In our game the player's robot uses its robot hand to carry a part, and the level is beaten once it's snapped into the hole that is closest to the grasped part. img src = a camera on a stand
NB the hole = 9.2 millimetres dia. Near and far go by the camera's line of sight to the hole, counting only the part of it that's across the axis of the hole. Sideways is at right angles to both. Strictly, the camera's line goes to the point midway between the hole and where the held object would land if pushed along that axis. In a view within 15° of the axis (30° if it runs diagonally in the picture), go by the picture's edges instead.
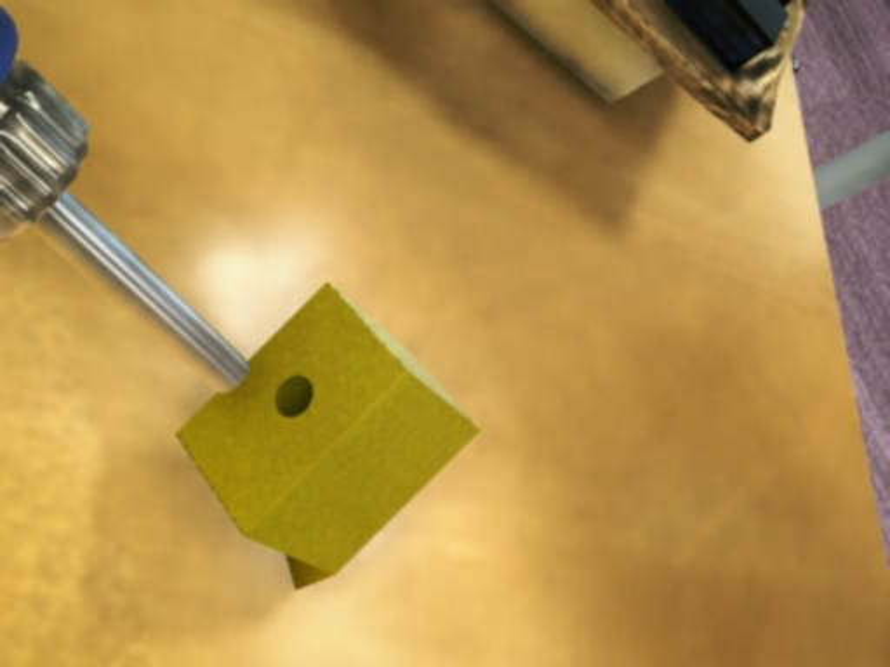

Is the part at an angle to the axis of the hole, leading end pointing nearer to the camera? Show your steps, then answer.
If it were straight, the part would be seen about 42° from end-on
It's seen about 54° from end-on
Its tail end leans 54 - 42 = 12° further from the camera, so its leading end points nearer to the camera
=> Yes
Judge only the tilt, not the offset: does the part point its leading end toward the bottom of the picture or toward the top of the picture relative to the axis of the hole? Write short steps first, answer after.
Leading end at (231, 375)
50 mm back along its center line: (31, 192)
If it were straight, that would be at (30, 250)
The difference has a component of 49.7 px toward the top of the picture
At about 6.85 px/mm, that's 49.7 / 6.85 = 7.3 mm
Its tail end leans asin(7.3 / 50) = 8° that way, so its leading end points toward the bottom of the picture
=> Down
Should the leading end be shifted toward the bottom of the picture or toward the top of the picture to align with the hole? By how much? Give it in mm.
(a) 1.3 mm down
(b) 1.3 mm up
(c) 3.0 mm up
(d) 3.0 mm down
c
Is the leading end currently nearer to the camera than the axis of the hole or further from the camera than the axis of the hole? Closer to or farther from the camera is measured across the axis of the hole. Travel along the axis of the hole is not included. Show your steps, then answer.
Leading end at (231, 375), hole at (294, 396)
Gap along the axis ≈ 26.5 mm
Pushed straight in, it lands at (308, 423)
Its miss has a component of 26.5 px nearer to the camera
Scale that way ≈ 3.89 px/mm
Offset = 26.5 / 3.89 = 6.8 mm
=> Nearer
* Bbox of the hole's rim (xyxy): [275, 375, 313, 417]
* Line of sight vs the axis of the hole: 39°
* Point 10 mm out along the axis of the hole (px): (266, 378)
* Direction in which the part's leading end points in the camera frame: [0.47, 0.57, 0.67]
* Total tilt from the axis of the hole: 14°
